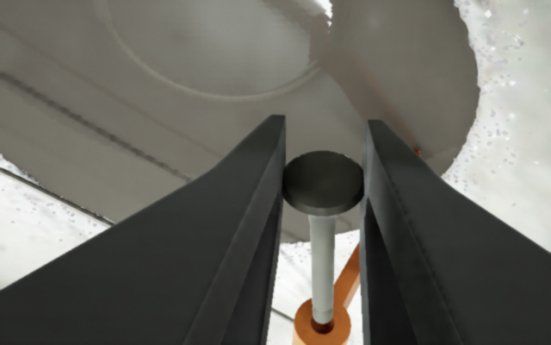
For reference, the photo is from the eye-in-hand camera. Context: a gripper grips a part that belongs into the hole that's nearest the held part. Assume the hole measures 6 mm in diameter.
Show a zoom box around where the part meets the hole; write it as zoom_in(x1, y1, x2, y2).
zoom_in(240, 205, 380, 345)
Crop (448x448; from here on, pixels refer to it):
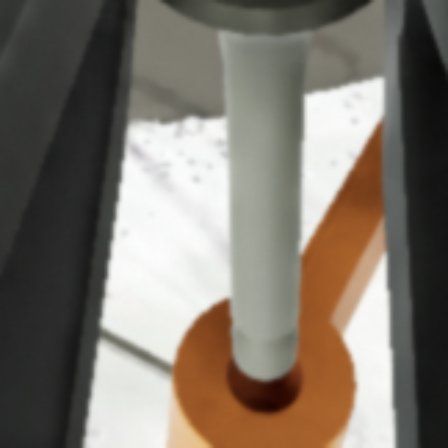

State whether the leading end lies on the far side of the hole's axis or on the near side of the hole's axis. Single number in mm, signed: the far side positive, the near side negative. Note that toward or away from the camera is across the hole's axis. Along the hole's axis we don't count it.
-1

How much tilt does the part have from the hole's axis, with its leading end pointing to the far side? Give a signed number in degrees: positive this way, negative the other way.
-5.4

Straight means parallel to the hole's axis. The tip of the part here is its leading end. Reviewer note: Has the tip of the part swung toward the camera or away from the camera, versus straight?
The tip has swung 5.4° toward the camera.

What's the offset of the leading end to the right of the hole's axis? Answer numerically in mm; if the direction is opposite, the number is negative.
0

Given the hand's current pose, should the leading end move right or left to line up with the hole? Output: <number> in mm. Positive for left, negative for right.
0
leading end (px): (265, 351)
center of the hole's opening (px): (264, 376)
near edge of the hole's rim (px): (257, 412)
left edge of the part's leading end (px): (233, 346)
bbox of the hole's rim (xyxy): [226, 340, 303, 413]
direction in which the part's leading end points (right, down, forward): [0.06, 0.67, 0.74]
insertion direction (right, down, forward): [-0.01, 0.59, 0.81]
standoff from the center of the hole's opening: 6 mm
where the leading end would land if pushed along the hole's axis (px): (259, 381)
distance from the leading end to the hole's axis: 1 mm
